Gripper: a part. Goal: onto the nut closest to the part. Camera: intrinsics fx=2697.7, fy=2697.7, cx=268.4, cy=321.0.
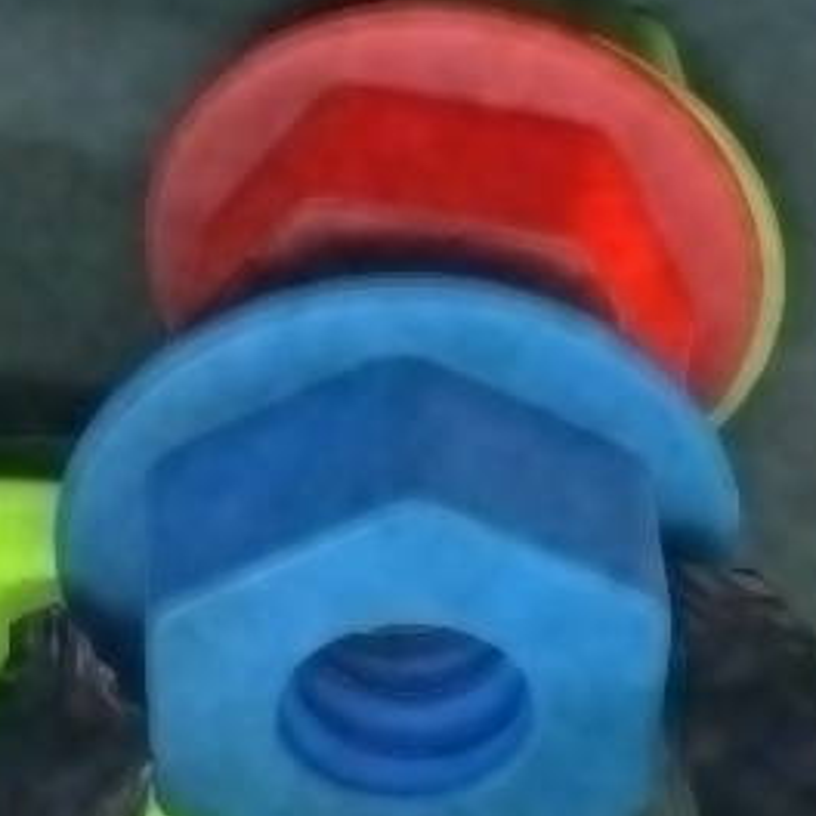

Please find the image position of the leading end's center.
(394,531)
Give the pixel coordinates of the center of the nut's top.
(414,404)
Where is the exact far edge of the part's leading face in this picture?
(343,762)
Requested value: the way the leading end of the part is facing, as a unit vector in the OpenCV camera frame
[-0.01, -0.62, 0.79]
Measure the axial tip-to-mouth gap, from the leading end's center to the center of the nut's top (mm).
7.0
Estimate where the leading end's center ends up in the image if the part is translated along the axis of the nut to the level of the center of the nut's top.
(415,442)
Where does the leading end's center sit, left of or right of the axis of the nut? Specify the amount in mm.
0.5 mm right
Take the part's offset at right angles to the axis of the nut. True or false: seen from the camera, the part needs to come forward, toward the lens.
True
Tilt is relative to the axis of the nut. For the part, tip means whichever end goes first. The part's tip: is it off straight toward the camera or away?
Away, by 2°.
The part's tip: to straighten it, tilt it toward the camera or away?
Toward, by 2°.
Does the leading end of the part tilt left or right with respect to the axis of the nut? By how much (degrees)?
11° left
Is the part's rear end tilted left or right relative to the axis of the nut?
Right
